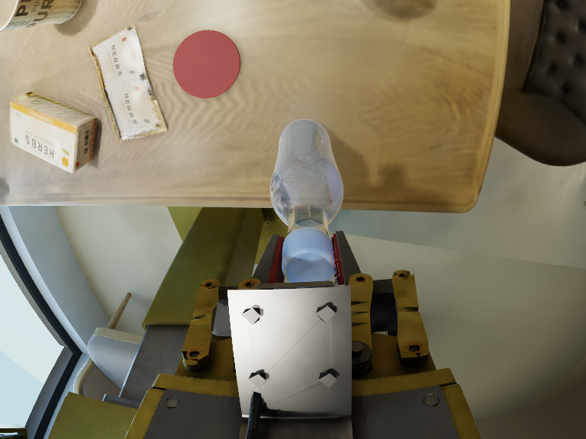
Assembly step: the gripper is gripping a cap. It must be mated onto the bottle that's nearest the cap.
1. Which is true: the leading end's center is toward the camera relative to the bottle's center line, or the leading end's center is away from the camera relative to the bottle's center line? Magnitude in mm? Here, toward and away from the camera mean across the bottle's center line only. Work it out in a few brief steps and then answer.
Leading end at (307, 246), bottle at (308, 235)
Gap along the axis ≈ 6.0 mm
Pushed straight on, it lands at (307, 241)
Its miss has a component of 6.4 px away from the camera
Scale that way ≈ 1.25 px/mm
Offset = 6.4 / 1.25 = 5.1 mm
So: 5.1 mm away

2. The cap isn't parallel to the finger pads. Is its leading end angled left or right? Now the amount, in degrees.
1° left
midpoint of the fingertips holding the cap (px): (308, 250)
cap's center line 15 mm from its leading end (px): (308, 262)
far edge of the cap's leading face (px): (308, 265)
